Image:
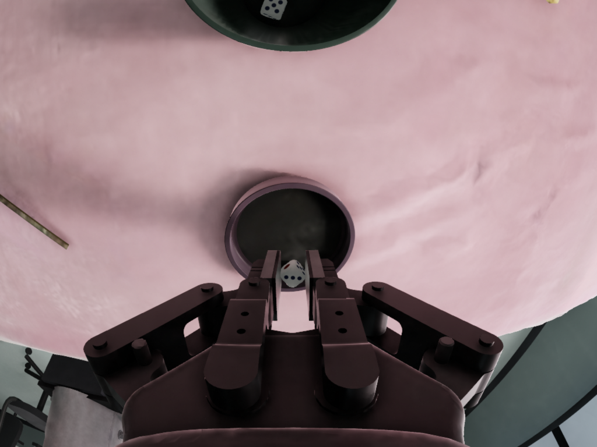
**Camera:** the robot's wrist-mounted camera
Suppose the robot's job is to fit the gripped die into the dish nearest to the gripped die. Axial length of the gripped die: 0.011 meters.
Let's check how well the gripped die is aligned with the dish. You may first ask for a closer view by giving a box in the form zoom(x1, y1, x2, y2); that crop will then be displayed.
zoom(170, 80, 400, 310)
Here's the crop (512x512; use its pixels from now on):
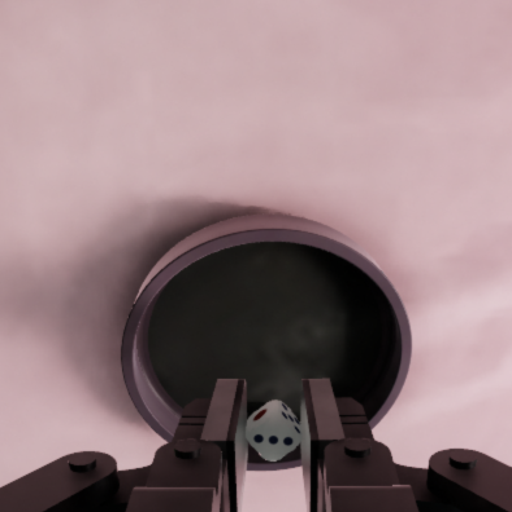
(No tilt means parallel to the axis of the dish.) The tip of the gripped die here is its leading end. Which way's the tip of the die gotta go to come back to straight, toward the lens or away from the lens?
Toward
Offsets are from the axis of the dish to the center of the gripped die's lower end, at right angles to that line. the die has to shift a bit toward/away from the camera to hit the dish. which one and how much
toward, 0.8 mm
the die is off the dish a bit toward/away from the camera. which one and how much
away, 0.8 mm
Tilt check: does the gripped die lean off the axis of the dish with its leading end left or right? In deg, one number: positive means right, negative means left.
3.9
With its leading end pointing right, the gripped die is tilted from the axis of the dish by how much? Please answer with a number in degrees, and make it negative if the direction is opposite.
3.9
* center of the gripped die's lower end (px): (274, 421)
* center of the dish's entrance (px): (268, 365)
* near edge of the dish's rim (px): (253, 242)
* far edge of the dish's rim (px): (280, 463)
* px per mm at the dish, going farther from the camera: 2.9
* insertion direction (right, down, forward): [-0.09, -0.51, 0.86]
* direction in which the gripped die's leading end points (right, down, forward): [0.00, -0.27, 0.96]
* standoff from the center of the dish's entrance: 23.8 mm
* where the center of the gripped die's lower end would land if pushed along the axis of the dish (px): (267, 368)
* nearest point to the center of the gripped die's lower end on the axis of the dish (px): (275, 418)
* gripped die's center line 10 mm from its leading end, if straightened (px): (277, 447)
